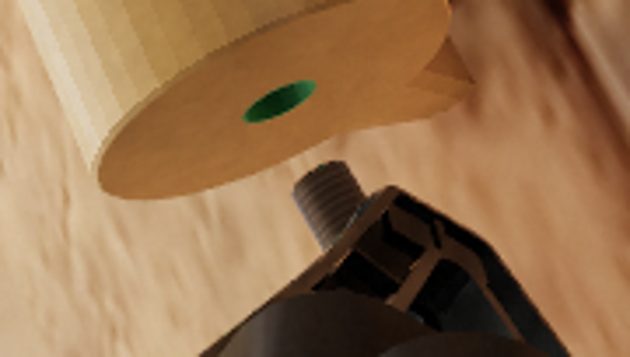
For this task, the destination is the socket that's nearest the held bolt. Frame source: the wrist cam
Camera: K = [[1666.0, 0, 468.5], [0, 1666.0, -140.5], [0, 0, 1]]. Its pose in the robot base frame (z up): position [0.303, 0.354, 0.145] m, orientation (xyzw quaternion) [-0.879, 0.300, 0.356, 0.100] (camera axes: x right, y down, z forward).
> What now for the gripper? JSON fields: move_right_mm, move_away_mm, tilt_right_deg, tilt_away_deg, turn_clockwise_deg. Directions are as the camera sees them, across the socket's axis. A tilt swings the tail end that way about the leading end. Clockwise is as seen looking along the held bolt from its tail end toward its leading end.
{"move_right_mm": -0.1, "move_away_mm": -3.4, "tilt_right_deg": -5, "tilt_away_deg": 0, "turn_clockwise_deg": 0}
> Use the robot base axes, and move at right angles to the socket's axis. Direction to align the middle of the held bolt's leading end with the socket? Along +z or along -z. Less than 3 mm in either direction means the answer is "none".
none
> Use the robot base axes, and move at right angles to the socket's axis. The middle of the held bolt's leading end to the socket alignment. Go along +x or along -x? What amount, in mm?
2 mm +x
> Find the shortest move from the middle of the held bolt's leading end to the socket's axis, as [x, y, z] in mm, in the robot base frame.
[2.4, 0.0, 2.3]
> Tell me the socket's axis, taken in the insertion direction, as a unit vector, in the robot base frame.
[0.00, 1.00, 0.00]
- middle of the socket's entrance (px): x=279, y=101
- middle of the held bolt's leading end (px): x=316, y=175
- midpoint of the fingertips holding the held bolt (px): x=376, y=287
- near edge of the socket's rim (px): x=274, y=90
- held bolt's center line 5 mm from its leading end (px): x=339, y=214
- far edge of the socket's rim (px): x=285, y=112
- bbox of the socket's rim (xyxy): [245, 82, 313, 121]
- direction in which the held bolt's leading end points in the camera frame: [-0.53, -0.76, 0.38]
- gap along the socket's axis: 8 mm
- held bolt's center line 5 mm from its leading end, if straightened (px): x=336, y=216
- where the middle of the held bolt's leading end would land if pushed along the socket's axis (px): x=285, y=110
